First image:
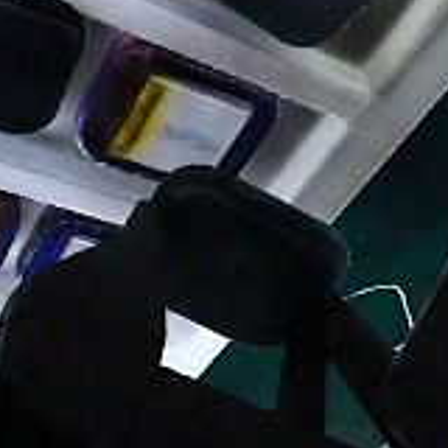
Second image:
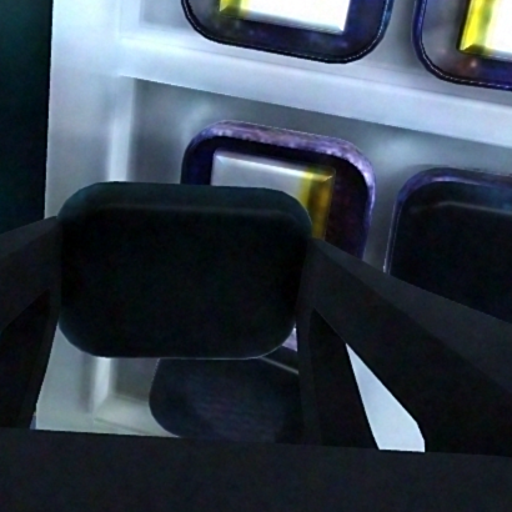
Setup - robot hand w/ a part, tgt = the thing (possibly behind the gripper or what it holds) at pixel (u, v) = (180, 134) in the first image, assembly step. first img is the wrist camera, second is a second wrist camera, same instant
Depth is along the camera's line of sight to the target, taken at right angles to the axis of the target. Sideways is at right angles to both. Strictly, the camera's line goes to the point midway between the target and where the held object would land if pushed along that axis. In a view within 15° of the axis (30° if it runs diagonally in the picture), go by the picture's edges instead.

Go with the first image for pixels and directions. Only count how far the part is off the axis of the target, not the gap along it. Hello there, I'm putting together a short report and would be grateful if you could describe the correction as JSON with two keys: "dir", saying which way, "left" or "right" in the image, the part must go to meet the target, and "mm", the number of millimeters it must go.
{"dir": "left", "mm": 6}
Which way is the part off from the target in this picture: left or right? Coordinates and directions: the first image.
right
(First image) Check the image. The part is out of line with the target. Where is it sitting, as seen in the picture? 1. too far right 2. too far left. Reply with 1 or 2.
1
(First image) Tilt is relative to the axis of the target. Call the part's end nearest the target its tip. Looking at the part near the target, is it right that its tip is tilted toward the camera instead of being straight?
No
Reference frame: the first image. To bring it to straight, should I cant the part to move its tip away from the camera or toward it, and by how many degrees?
Tip toward the camera, 16°
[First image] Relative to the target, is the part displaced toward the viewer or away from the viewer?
Away from the viewer
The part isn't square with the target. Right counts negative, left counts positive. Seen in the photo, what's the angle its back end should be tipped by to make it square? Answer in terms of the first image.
-10°
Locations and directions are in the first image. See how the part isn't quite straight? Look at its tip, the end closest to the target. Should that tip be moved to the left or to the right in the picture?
Left
